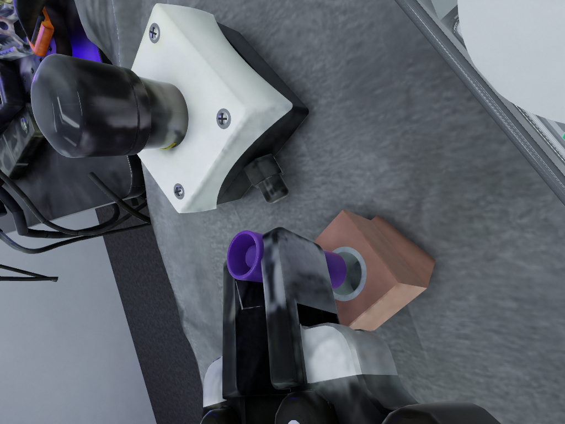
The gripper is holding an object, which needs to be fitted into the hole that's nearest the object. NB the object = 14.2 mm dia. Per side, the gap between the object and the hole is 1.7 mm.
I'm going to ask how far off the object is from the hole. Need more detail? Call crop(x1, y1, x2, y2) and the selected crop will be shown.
crop(200, 180, 430, 410)
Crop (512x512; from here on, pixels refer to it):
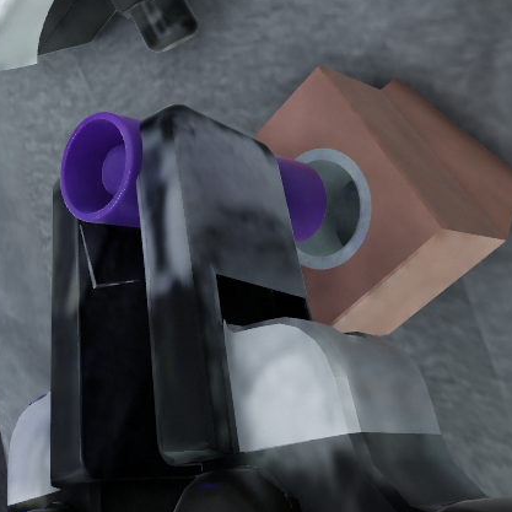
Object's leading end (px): (291, 201)
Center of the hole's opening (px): (318, 207)
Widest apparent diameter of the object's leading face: 83 px
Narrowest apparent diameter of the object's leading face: 69 px
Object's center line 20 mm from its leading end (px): (218, 188)
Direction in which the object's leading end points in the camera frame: [0.67, 0.24, 0.70]
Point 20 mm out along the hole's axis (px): (246, 194)
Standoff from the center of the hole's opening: 10 mm
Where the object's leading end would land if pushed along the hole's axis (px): (327, 208)
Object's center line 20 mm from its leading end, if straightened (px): (209, 186)
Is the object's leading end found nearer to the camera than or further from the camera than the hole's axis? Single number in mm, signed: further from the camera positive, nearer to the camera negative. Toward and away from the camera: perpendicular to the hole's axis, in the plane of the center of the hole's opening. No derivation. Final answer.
-2
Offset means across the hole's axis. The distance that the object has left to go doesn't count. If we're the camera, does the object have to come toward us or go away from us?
away from us
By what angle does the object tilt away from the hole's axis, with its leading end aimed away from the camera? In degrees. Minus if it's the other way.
5
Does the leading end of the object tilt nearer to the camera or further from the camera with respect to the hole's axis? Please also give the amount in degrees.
5 degrees further
